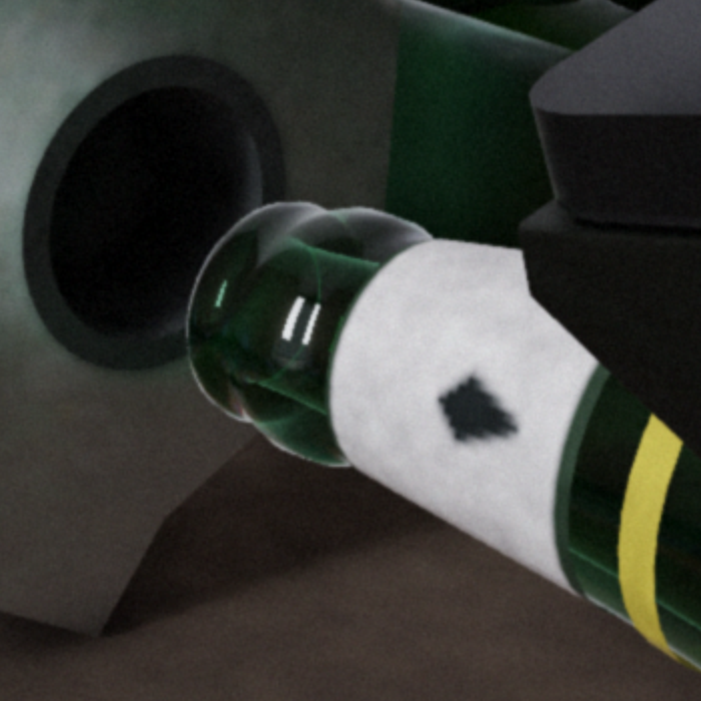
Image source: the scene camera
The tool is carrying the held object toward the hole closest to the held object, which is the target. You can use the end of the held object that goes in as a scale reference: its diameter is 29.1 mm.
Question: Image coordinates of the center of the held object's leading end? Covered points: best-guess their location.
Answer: [261, 307]
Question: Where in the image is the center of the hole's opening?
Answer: [159, 216]
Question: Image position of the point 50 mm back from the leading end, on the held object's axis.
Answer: [623, 432]
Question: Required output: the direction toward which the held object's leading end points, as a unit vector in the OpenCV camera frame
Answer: [-0.61, -0.28, 0.74]
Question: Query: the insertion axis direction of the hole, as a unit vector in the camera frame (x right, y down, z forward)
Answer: [-0.54, -0.33, 0.78]
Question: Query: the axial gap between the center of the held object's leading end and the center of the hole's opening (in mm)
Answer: 6.5 mm
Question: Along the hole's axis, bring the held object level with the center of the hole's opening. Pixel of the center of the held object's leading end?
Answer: [227, 291]
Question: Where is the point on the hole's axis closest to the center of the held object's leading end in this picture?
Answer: [193, 231]
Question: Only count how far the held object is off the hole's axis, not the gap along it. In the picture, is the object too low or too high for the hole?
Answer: It's too low in the picture.
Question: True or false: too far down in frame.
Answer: True
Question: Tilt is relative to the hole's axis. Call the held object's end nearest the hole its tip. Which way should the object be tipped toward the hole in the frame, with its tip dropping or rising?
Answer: rising
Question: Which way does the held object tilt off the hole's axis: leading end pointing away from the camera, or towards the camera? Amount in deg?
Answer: Towards, 4°
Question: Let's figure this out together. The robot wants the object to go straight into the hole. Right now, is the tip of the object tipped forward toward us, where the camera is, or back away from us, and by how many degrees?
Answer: Forward toward us, 4 degrees.
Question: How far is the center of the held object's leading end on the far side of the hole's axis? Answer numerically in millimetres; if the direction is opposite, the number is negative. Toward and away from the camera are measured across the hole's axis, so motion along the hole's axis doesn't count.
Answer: +14.8
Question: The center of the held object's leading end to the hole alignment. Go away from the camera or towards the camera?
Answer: Towards
